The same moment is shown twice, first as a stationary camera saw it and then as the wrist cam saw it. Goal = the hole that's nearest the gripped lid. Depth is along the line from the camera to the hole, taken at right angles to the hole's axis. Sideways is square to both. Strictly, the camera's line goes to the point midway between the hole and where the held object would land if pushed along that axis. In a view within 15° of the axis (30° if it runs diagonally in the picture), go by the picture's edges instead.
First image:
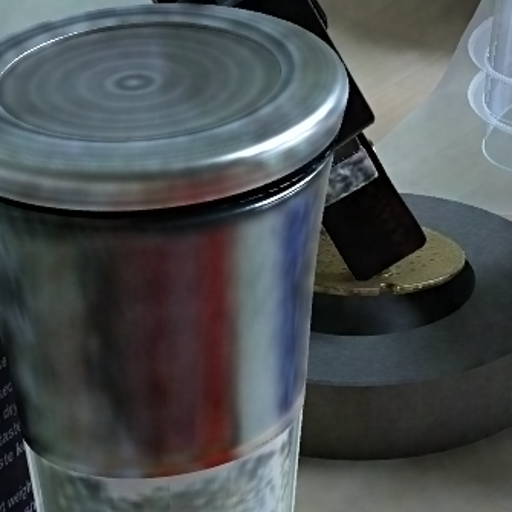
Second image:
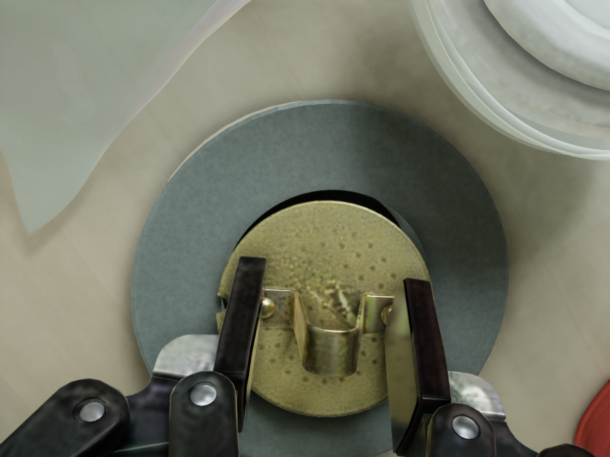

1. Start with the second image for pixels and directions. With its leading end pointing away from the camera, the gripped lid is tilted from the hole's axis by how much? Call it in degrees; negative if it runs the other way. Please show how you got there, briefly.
If it were straight, the gripped lid would be seen about 23° from end-on
It's seen about 14° from end-on
Its back end leans 23 - 14 = 9° nearer to the camera, so its leading end points further from the camera
So: +9
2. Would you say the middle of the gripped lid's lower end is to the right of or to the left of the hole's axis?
left
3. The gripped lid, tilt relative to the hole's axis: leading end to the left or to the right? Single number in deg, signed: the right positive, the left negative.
+3
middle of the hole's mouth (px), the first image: (363, 280)
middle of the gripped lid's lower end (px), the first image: (354, 260)
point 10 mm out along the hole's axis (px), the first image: (362, 247)
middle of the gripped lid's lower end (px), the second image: (326, 309)
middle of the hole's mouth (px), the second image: (329, 296)
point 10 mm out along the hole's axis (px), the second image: (337, 308)
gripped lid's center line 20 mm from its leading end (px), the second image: (332, 328)
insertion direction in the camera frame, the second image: [-0.16, -0.20, 0.97]
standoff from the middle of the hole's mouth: 5.6 mm
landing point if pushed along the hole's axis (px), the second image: (322, 302)
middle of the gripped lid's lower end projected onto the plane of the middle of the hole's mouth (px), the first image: (355, 278)
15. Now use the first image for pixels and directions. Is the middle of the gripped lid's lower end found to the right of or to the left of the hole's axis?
left
